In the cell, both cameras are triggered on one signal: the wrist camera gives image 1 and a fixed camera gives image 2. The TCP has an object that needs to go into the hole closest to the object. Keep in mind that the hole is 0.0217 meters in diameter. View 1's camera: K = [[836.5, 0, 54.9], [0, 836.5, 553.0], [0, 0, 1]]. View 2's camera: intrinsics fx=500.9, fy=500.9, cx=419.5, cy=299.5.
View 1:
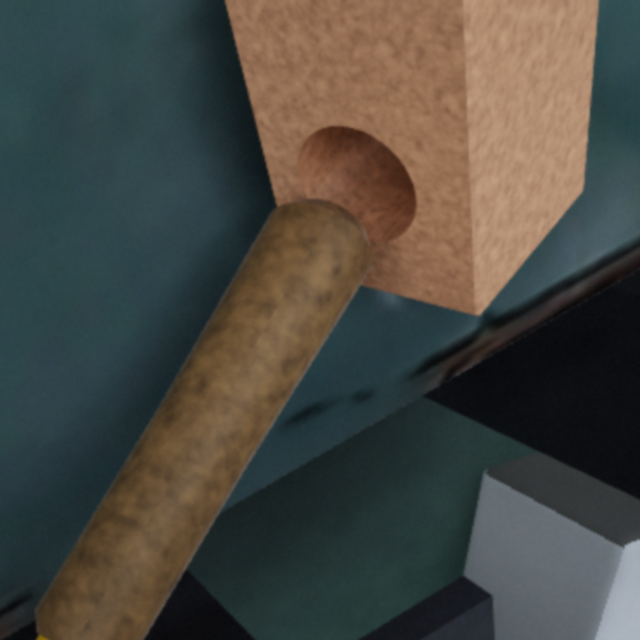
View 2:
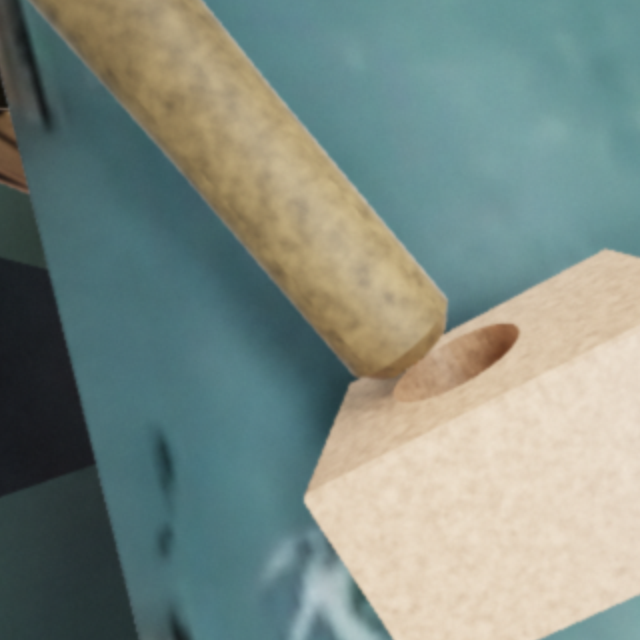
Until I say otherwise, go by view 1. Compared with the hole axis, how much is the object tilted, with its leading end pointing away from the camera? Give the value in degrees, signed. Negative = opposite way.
-3

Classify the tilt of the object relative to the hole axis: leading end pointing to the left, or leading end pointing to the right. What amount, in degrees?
10° left

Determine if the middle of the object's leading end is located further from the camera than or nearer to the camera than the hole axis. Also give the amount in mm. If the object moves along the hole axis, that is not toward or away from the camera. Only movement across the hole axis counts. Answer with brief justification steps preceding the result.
View 1: leading end at [327, 227], hole at [354, 187]
View 2: leading end at [411, 348], hole at [454, 360]
Let g be the gap along the axis, d the offset away from view 1's camera, and s the offset to the right in view 1
s ≈ 1.2 mm
In view 1 it looks 7.0 mm out along the axis: 0.79 g + 0.61 d = 7.0
In view 2 it looks -5.2 mm across the axis (right is positive): -0.68 d - 0.73 s = -5.2
Solving: g = 4.0 mm, d = 6.4 mm
Answer: 6.4 mm further
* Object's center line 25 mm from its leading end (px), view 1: [253, 352]
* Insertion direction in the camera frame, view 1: [0.65, -0.74, 0.15]
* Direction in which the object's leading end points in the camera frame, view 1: [0.52, -0.85, 0.08]
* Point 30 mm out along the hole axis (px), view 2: [356, 185]
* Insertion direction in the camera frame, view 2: [0.48, 0.86, 0.16]
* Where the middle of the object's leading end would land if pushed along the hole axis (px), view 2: [423, 369]
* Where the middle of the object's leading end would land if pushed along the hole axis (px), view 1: [342, 211]

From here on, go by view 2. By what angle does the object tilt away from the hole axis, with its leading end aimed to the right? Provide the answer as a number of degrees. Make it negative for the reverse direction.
10

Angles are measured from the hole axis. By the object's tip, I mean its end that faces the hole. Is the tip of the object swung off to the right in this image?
Yes.
